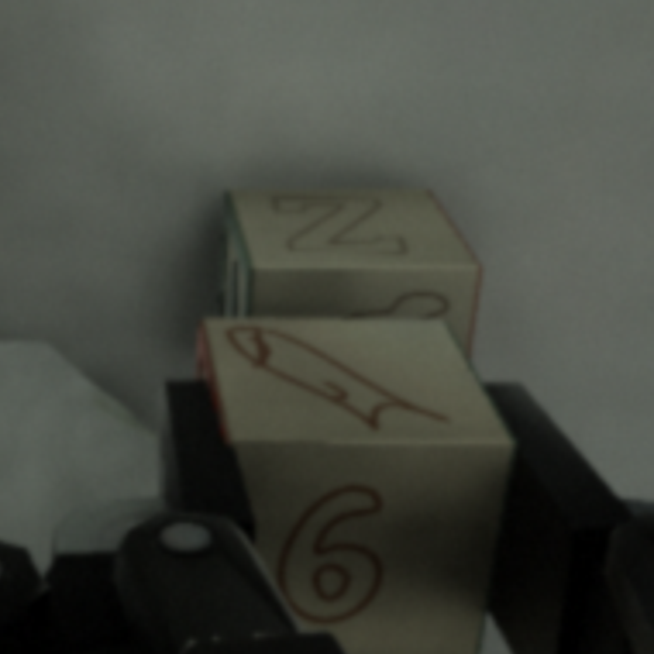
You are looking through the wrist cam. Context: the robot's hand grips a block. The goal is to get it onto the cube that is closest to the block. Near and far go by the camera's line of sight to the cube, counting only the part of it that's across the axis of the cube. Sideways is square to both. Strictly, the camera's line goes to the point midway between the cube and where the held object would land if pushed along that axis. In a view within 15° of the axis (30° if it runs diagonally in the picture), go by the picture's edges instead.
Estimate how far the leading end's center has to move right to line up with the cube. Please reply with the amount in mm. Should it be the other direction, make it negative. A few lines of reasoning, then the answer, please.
Leading end at (311, 420), cube at (355, 367)
Gap along the axis ≈ 12.2 mm
Pushed straight on, it lands at (296, 375)
Its miss has a component of 58.1 px left
Scale that way ≈ 7.5 px/mm
Offset = 58.1 / 7.5 = 7.7 mm
So: 7.7
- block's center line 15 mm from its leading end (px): (332, 484)
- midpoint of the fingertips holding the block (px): (329, 456)
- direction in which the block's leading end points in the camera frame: [0.03, -0.44, 0.90]
